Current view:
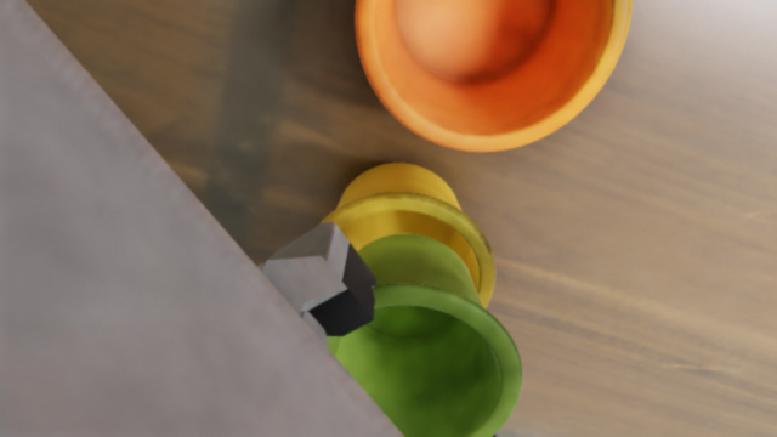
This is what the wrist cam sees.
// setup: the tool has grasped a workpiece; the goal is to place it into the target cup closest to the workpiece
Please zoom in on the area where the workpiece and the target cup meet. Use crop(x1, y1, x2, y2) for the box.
crop(160, 57, 540, 437)
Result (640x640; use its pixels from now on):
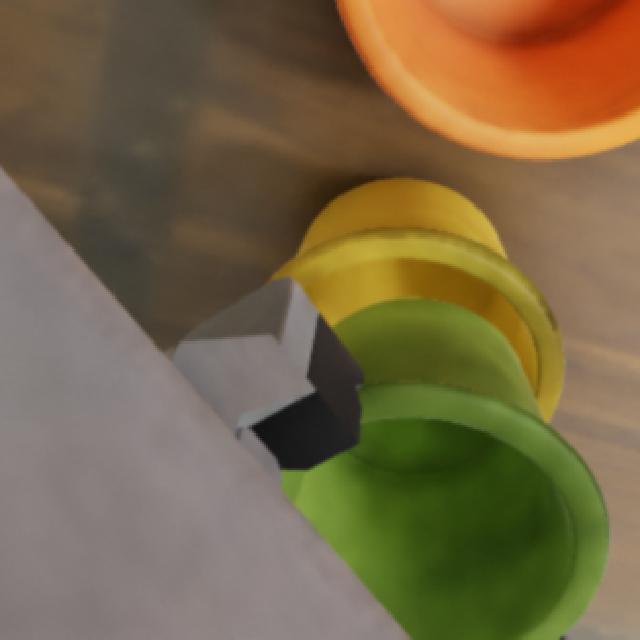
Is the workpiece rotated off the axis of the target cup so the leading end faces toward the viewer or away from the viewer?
away
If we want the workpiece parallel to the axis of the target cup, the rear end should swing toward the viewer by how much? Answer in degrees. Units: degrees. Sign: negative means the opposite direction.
-4
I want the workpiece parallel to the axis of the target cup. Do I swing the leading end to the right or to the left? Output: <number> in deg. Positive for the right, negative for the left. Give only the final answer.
-1
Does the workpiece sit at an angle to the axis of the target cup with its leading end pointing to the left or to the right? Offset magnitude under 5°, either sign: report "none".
none
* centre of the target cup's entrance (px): (399, 380)
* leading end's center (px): (413, 392)
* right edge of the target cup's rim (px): (539, 381)
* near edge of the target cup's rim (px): (399, 258)
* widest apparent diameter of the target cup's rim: 277 px
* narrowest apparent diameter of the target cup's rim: 224 px
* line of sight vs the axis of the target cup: 36°
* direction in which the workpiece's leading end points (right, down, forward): [0.04, -0.43, 0.90]
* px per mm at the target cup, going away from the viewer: 4.8
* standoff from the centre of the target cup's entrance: 3.3 mm
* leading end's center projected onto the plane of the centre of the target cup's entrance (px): (413, 380)
